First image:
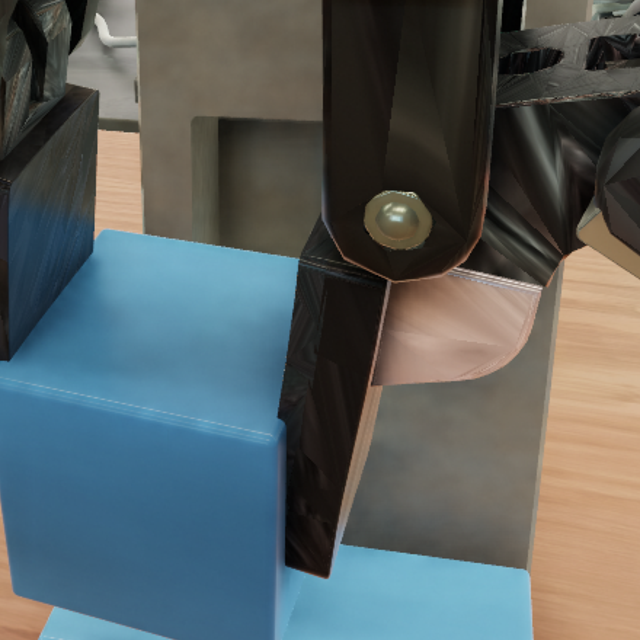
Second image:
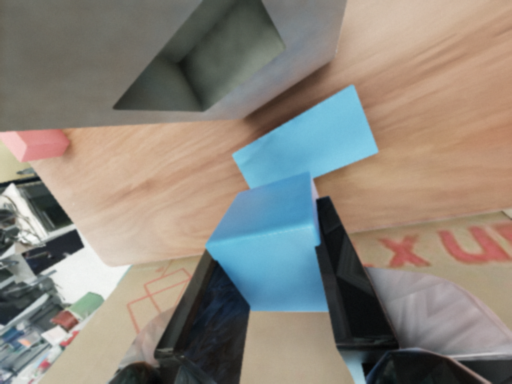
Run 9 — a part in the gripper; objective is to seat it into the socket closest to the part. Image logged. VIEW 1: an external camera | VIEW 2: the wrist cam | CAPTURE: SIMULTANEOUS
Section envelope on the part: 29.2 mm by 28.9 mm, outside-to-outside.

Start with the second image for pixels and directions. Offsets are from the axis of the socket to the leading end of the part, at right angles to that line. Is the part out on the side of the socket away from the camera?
Yes
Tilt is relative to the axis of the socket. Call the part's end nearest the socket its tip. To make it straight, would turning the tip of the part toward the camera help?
No
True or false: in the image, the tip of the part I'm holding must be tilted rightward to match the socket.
False
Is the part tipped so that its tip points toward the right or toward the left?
Its tip points toward the right.
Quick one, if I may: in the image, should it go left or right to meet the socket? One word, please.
right
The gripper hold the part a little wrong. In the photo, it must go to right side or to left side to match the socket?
Right side
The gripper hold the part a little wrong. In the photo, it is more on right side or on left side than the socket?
Left side
